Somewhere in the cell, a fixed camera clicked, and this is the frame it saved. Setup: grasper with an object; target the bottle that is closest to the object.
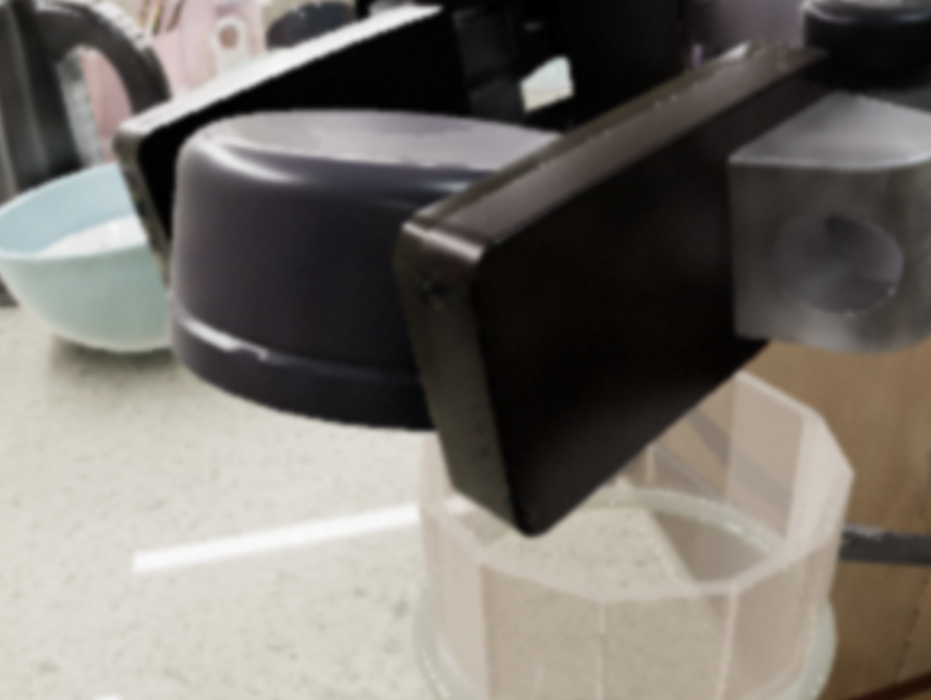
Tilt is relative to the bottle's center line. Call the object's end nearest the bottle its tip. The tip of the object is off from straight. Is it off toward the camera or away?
toward
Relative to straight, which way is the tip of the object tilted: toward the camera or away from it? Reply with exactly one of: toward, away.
toward
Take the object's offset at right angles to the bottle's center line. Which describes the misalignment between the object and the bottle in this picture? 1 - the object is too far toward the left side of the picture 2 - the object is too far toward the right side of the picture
1
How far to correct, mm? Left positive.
-18.8 mm
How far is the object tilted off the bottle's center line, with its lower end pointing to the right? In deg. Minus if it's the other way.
-9
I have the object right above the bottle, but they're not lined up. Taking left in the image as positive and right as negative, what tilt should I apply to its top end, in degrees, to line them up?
9°
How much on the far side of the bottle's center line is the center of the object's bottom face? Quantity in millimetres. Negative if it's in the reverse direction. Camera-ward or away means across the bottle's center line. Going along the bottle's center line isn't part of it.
10.7
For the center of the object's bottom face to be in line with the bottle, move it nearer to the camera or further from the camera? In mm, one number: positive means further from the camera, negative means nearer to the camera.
-10.7
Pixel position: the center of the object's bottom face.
(405, 336)
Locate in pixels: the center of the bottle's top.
(634, 454)
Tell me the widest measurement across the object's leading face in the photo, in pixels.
472
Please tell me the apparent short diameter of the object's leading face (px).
162
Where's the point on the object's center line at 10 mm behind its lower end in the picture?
(413, 224)
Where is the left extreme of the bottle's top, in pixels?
(414, 464)
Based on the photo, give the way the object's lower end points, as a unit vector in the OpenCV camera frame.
[-0.09, 0.91, 0.40]
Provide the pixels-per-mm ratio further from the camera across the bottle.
7.0
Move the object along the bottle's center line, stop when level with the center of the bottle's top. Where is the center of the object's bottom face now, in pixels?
(411, 399)
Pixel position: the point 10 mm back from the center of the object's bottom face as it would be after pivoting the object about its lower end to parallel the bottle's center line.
(394, 228)
